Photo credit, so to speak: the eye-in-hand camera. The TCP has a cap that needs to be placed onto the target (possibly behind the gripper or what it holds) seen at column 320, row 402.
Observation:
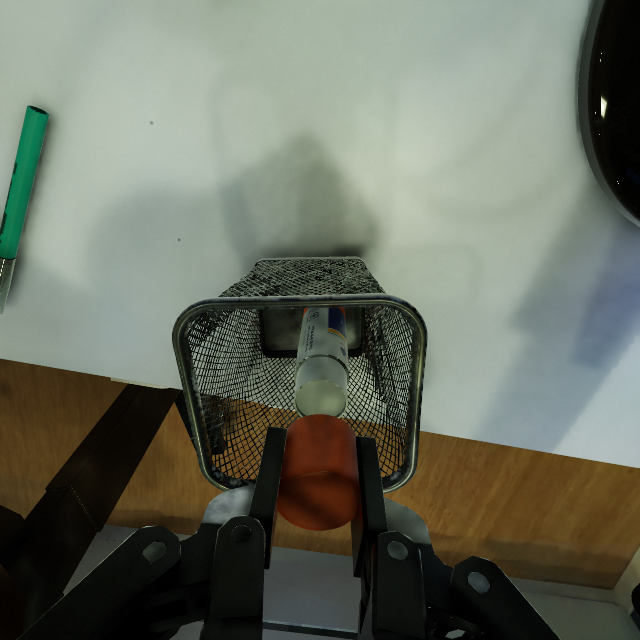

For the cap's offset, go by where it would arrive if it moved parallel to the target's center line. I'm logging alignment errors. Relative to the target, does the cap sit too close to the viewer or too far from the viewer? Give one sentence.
It sits too close to the viewer.
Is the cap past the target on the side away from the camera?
No
